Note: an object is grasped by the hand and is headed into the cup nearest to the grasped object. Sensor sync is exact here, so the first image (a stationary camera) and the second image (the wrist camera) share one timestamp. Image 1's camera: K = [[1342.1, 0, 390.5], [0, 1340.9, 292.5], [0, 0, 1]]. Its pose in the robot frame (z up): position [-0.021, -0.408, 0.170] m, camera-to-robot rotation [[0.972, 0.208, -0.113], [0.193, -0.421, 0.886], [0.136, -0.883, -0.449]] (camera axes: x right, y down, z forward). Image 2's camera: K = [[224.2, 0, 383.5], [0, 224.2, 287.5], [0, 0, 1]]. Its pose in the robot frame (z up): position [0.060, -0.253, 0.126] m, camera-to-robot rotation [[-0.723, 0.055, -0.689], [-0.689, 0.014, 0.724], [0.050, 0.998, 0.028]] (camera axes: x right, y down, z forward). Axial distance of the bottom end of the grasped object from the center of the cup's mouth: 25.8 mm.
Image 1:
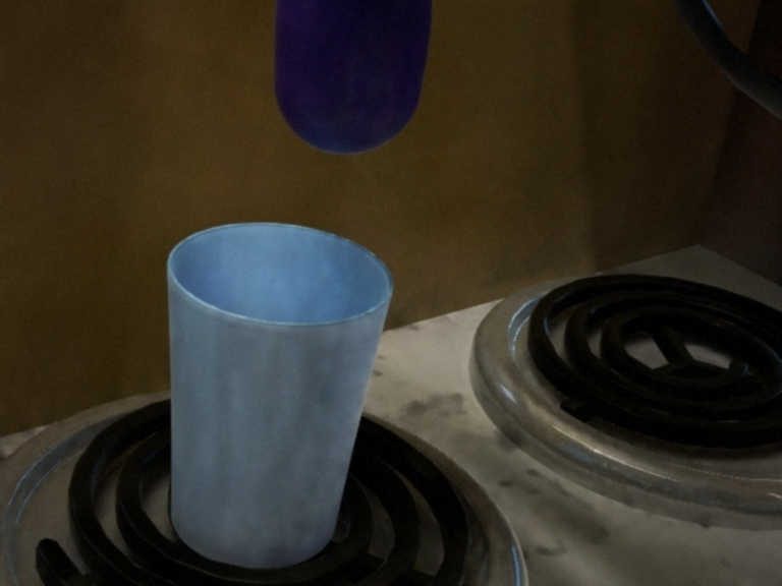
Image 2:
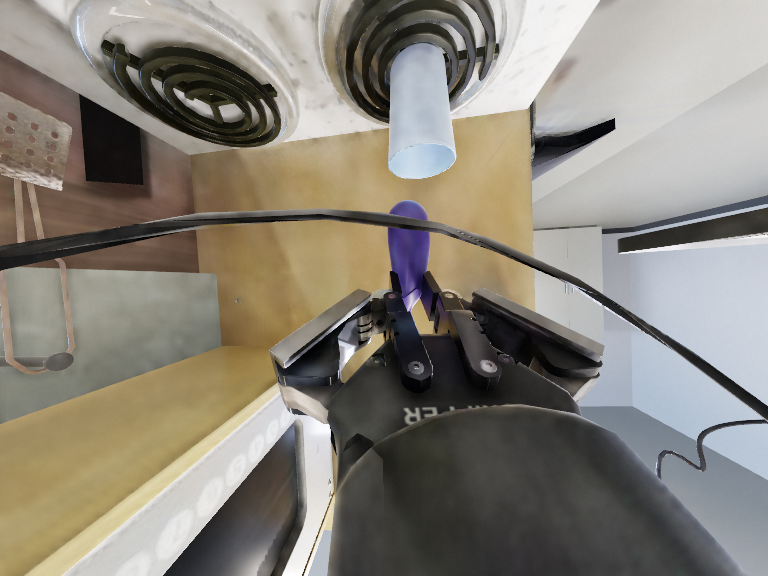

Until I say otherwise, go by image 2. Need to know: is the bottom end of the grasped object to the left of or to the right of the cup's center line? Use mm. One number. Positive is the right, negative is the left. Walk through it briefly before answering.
Leading end at (406, 200), cup at (421, 163)
Gap along the axis ≈ 25.8 mm
Pushed straight in, it lands at (404, 164)
Its miss has a component of 16.8 px to the left
Scale that way ≈ 1.39 px/mm
Offset = 16.8 / 1.39 = 12.1 mm
Answer: -12.1
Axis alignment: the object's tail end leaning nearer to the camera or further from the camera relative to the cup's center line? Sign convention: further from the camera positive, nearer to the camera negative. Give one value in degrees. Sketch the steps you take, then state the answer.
If it were straight, the object would be seen about 71° from end-on
It's seen about 77° from end-on
Its tail end leans 77 - 71 = 6° further from the camera, so its leading end points nearer to the camera
Answer: 6
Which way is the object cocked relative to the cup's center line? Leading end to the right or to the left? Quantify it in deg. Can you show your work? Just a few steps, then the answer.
Leading end at (406, 200)
50 mm back along its center line: (409, 268)
If it were straight, that would be at (409, 268)
The difference has a component of 0.7 px to the left
At about 1.34 px/mm, that's 0.7 / 1.34 = 0.5 mm
Its tail end leans asin(0.5 / 50) = 1° that way, so its leading end points to the right
Answer: 1 degree right
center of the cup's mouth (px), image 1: (281, 270)
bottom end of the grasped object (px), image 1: (342, 152)
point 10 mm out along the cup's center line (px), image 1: (286, 228)
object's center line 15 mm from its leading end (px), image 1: (346, 82)
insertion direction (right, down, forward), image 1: [-0.14, 0.88, 0.45]
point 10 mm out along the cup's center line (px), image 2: (422, 177)
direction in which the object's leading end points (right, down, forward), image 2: [-0.06, -0.99, -0.13]
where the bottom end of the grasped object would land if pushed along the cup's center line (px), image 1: (328, 261)
